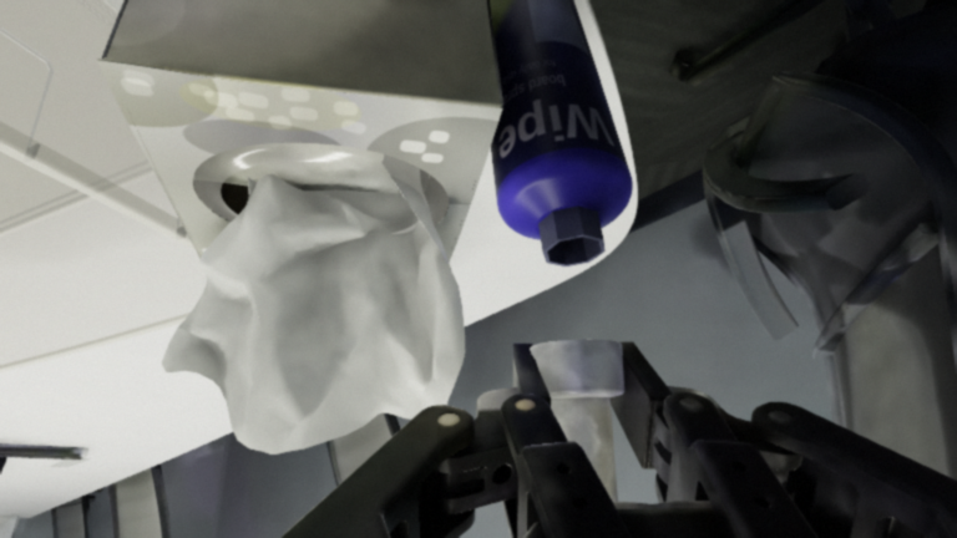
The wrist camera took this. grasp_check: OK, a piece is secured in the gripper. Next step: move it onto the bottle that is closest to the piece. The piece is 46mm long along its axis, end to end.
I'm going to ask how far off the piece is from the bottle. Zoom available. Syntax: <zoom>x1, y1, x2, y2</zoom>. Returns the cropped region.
<zoom>420, 70, 810, 460</zoom>
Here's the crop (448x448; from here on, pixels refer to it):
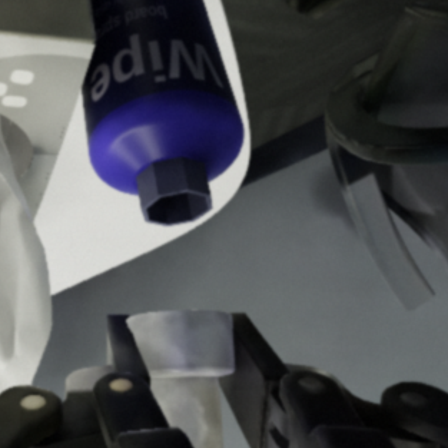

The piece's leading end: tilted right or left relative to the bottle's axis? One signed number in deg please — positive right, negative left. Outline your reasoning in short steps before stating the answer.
Leading end at [178, 317]
20 mm back along its center line: [183, 393]
If it were straight, that would be at [190, 391]
The difference has a component of 7.6 px left
At about 3.87 px/mm, that's 7.6 / 3.87 = 2.0 mm
Its tail end leans asin(2.0 / 20) = 6° that way, so its leading end points right
Answer: +6

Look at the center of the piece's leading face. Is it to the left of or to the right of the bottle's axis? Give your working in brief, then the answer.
Leading end at [178, 317], bottle at [177, 209]
Gap along the axis ≈ 36.9 mm
Pushed straight on, it lands at [158, 201]
Its miss has a component of 17.1 px left
Scale that way ≈ 3.3 px/mm
Offset = 17.1 / 3.3 = 5.2 mm
Answer: Left

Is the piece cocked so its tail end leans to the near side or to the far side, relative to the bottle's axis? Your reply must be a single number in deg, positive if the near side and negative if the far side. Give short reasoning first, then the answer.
If it were straight, the piece would be seen about 72° from end-on
It's seen about 82° from end-on
Its tail end leans 82 - 72 = 10° to the far side, so its leading end points to the near side
Answer: -10

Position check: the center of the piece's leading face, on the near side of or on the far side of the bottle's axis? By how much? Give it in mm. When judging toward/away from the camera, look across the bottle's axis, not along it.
7.0 mm to the near side

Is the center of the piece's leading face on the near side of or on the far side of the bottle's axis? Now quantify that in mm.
7.0 mm to the near side

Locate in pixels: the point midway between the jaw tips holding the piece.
[173, 343]

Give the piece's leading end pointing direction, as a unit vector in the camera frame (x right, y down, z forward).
[-0.02, -0.96, 0.28]

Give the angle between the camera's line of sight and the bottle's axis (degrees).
62

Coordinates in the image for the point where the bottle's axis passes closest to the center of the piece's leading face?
[198, 322]
